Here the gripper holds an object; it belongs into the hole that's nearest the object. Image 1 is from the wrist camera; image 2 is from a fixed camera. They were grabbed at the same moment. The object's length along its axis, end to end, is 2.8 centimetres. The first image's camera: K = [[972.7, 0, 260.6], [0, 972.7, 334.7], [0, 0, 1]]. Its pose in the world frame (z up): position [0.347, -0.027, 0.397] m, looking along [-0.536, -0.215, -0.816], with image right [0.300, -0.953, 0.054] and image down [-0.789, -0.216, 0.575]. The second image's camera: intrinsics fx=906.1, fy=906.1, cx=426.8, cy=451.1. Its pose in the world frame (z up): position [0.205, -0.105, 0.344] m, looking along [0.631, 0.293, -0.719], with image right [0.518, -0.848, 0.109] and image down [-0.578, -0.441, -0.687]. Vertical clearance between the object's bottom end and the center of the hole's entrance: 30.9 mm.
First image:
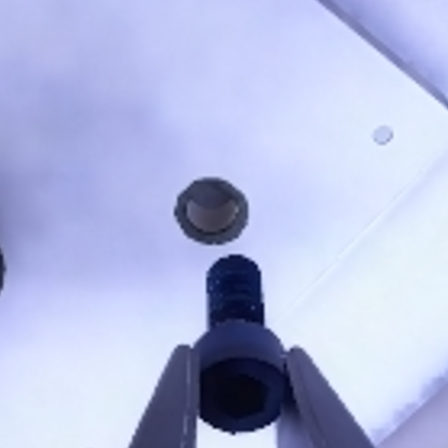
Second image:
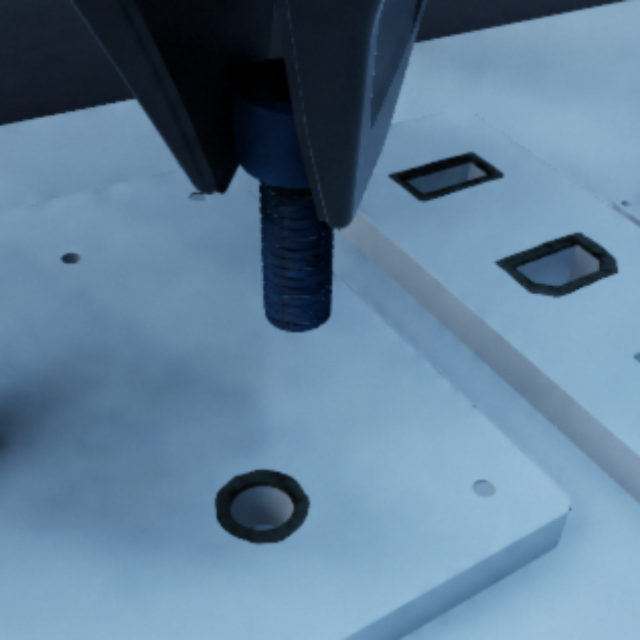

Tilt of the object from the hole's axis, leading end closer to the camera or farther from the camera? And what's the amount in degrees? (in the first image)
Closer, 1 degree
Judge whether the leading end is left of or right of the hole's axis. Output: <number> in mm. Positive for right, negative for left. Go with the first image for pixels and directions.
3.1
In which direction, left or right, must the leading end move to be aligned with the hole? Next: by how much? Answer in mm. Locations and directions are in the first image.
Left, 3.1 mm
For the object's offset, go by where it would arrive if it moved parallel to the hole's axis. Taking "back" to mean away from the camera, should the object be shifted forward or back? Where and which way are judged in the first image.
back
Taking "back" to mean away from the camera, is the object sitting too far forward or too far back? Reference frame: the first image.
too far forward
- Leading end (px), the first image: (233, 275)
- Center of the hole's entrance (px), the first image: (212, 212)
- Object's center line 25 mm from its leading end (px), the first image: (239, 382)
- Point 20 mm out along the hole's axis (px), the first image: (213, 271)
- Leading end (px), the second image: (297, 310)
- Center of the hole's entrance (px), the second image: (262, 505)
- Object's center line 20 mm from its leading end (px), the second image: (297, 158)
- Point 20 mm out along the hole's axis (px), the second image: (258, 402)
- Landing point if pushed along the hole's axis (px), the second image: (296, 481)
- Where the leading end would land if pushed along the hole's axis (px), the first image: (228, 182)
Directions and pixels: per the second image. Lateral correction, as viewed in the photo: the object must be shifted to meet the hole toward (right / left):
Left
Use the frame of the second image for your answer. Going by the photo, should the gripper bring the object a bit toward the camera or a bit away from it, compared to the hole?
A bit toward the camera, 4.4 mm.
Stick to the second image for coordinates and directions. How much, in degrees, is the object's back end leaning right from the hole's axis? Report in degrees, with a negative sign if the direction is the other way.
0
